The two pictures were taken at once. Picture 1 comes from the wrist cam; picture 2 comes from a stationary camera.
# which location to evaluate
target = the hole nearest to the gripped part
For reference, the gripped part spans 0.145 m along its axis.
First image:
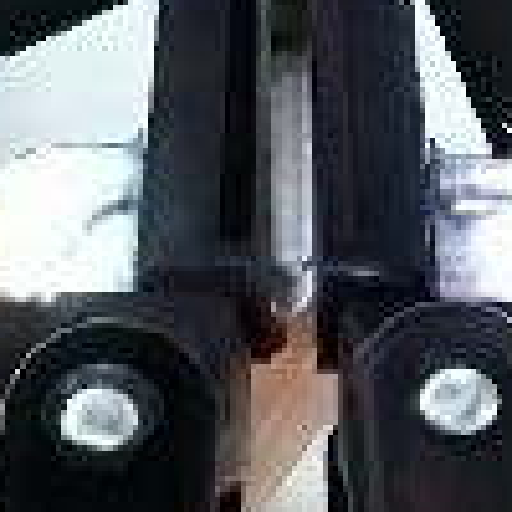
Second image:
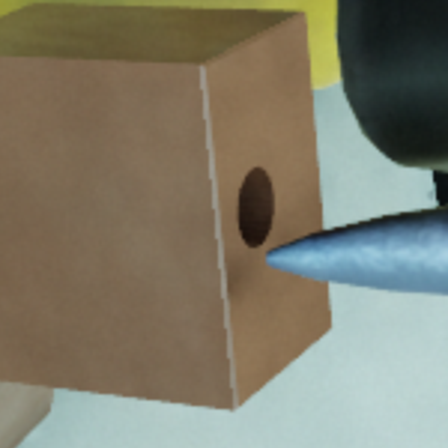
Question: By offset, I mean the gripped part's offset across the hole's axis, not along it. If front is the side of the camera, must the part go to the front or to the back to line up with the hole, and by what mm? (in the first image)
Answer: To the front, 2.6 mm.

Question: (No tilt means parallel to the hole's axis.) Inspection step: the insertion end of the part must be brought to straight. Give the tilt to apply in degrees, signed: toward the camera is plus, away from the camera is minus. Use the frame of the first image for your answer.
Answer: 11°

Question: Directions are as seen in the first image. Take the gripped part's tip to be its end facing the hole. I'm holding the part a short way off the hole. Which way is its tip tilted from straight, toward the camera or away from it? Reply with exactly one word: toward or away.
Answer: away

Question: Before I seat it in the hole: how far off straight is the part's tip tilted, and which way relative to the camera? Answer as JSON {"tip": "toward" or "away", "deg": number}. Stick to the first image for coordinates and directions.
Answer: {"tip": "away", "deg": 11}

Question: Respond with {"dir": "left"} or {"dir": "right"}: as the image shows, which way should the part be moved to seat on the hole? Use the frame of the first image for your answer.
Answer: {"dir": "left"}

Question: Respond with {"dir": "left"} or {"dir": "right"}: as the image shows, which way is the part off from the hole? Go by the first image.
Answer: {"dir": "right"}

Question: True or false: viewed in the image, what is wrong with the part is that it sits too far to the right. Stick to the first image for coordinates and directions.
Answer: True
